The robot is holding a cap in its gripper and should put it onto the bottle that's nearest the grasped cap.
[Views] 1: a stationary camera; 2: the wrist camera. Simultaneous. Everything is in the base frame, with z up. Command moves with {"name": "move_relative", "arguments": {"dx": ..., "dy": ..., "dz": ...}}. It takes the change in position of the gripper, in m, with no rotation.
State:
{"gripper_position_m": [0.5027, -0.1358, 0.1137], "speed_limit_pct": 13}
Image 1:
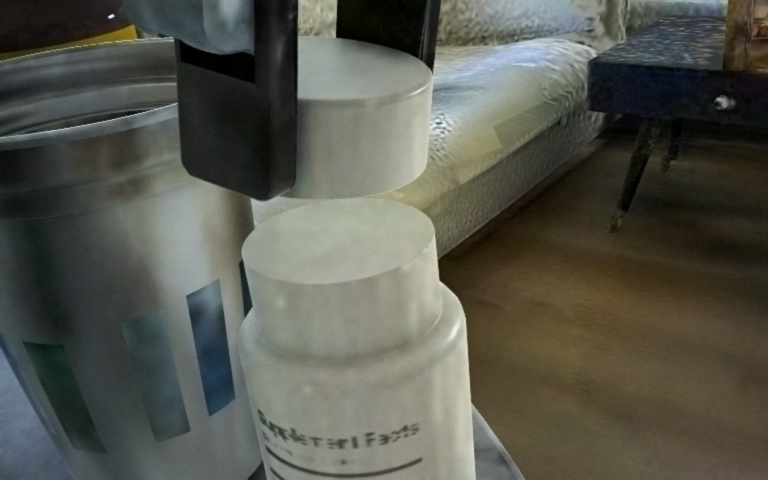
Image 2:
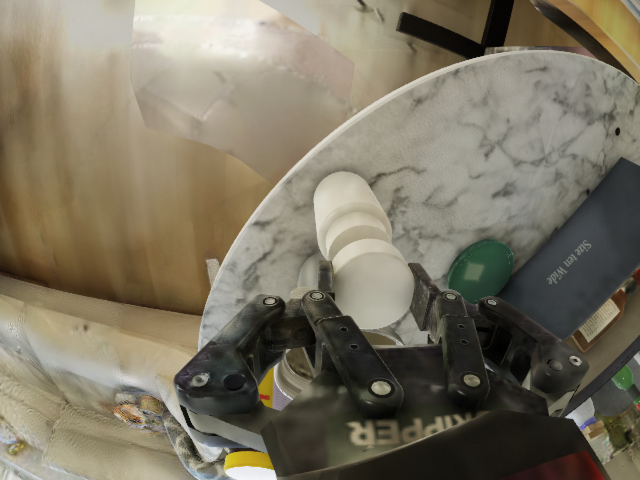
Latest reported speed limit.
13%
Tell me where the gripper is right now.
[0.5027, -0.1358, 0.1137]
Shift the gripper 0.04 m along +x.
{"name": "move_relative", "arguments": {"dx": 0.0400, "dy": 0.0000, "dz": 0.0000}}
